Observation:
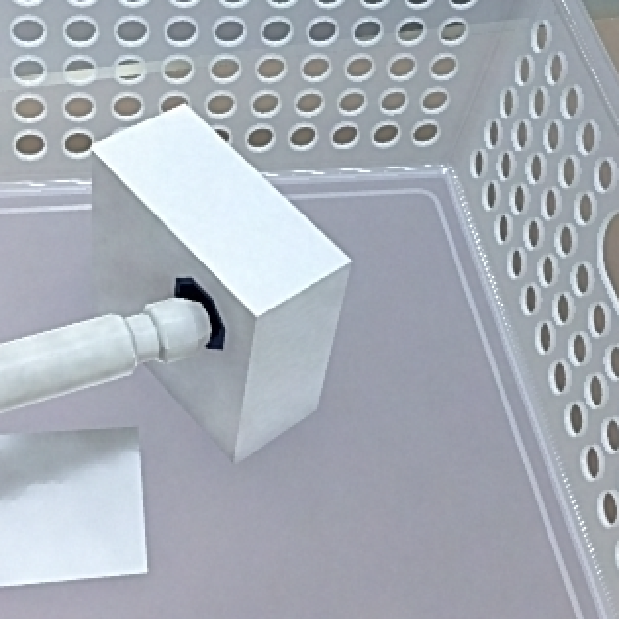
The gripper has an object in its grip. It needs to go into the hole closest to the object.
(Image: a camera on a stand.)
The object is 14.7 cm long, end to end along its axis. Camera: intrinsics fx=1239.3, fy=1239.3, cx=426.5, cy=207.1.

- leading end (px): (202, 321)
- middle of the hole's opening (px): (199, 313)
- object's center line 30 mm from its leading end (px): (61, 360)
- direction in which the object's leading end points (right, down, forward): [0.83, -0.21, 0.52]
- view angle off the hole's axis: 65.6 deg
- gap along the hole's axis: 1.8 mm
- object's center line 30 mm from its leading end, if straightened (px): (78, 392)
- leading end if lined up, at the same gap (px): (192, 317)
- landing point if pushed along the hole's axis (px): (209, 317)
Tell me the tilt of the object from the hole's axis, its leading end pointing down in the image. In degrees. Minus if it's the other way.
13.5
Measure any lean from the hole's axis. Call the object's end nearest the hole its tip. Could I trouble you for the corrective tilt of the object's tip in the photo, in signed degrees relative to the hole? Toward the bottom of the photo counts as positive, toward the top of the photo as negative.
-13.5°
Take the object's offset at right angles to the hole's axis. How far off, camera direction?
3.5 mm too close to the camera.
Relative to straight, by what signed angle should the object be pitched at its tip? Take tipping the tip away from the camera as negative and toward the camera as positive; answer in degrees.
-3.5°
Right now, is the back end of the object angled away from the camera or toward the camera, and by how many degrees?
Away from the camera, 3.5 degrees
